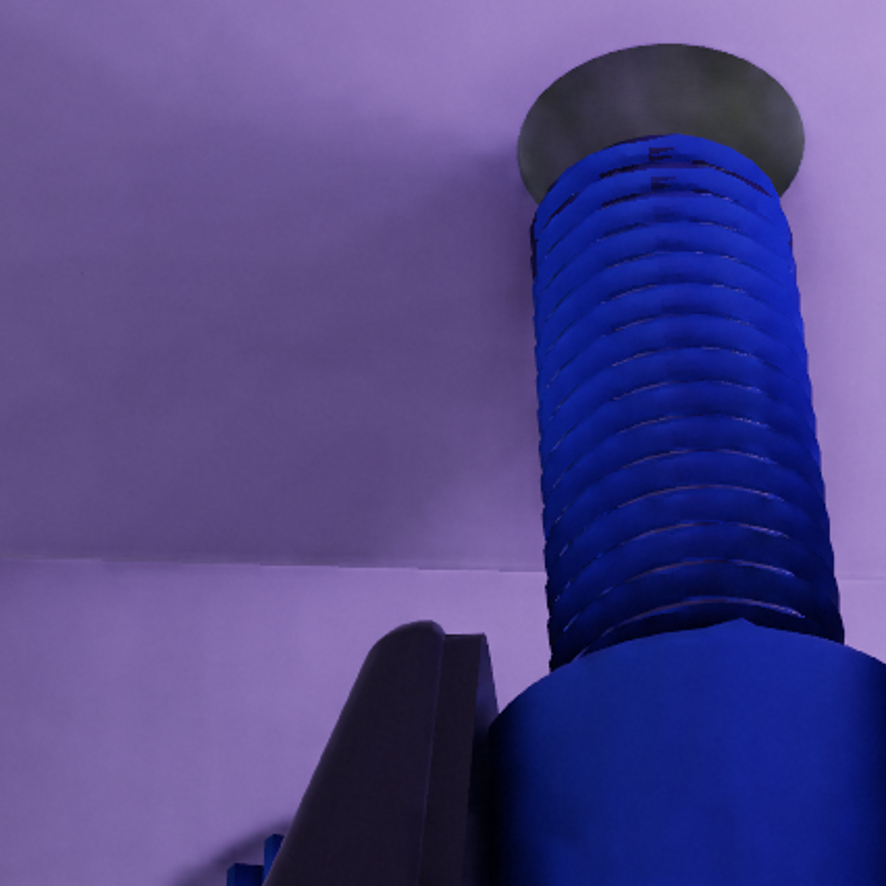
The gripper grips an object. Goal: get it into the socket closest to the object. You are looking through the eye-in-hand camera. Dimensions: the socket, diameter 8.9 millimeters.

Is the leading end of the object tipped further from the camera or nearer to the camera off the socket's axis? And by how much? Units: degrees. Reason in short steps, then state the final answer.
Leading end at [660, 227]
20 mm back along its center line: [708, 756]
If it were straight, that would be at [703, 761]
The difference has a component of 4.3 px nearer to the camera
At about 20.56 px/mm, that's 4.3 / 20.56 = 0.2 mm
Its tail end leans asin(0.2 / 20) = 1° that way, so its leading end points further from the camera
Answer: 1° further
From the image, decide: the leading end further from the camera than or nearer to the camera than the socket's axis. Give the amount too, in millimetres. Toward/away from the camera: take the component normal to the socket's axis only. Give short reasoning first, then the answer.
Leading end at [660, 227], socket at [661, 152]
Gap along the axis ≈ 1.5 mm
Pushed straight in, it lands at [657, 194]
Its miss has a component of 41.5 px further from the camera
Scale that way ≈ 21.78 px/mm
Offset = 41.5 / 21.78 = 1.9 mm
Answer: 1.9 mm further
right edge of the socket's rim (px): [802, 140]
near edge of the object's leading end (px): [652, 134]
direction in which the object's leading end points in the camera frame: [-0.08, -0.69, 0.72]
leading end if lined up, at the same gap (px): [664, 186]
